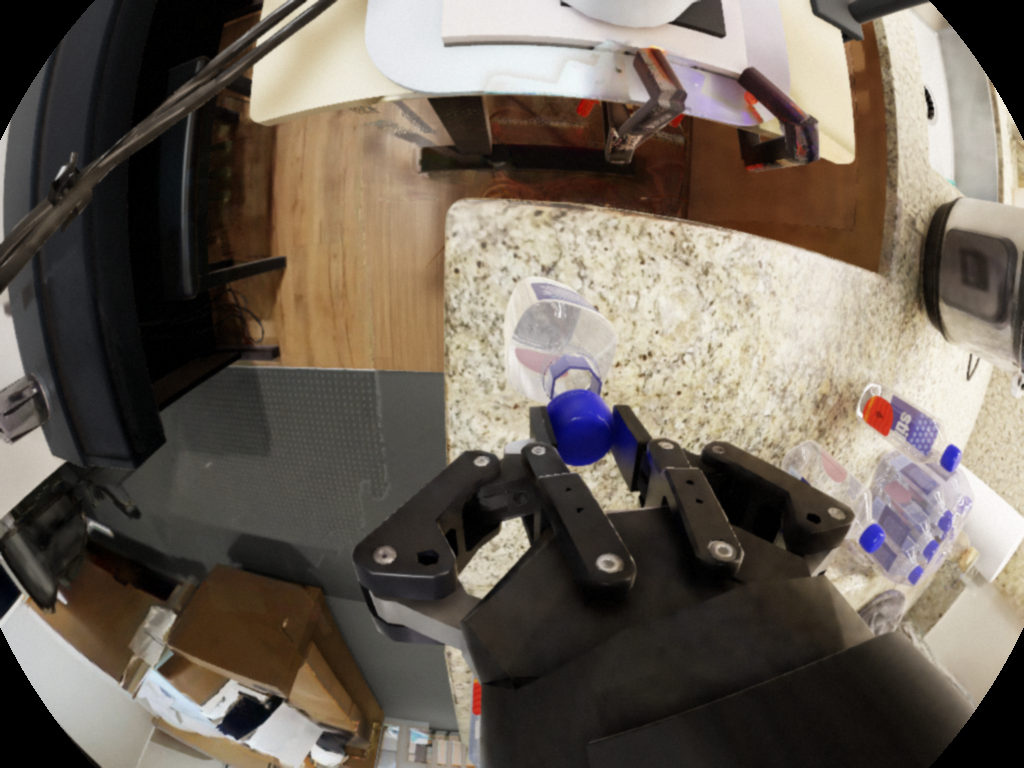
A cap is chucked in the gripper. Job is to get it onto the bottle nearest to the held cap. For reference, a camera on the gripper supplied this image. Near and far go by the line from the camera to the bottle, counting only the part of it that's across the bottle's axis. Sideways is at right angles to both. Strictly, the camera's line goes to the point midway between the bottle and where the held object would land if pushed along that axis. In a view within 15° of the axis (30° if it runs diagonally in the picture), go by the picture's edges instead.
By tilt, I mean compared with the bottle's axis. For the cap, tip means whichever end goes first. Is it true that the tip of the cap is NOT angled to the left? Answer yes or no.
yes
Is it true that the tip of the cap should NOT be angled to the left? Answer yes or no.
no
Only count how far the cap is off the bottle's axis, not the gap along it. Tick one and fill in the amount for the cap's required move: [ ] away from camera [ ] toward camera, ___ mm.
Toward camera, 6 mm
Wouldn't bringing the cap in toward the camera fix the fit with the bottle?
Yes
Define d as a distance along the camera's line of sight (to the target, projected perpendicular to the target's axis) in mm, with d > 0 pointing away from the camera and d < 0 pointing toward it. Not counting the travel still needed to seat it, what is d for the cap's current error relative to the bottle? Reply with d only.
6
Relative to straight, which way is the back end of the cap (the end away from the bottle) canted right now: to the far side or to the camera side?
Far side
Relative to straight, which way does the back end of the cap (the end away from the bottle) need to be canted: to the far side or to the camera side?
Camera side
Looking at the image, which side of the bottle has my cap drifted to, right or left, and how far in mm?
Left, 5 mm
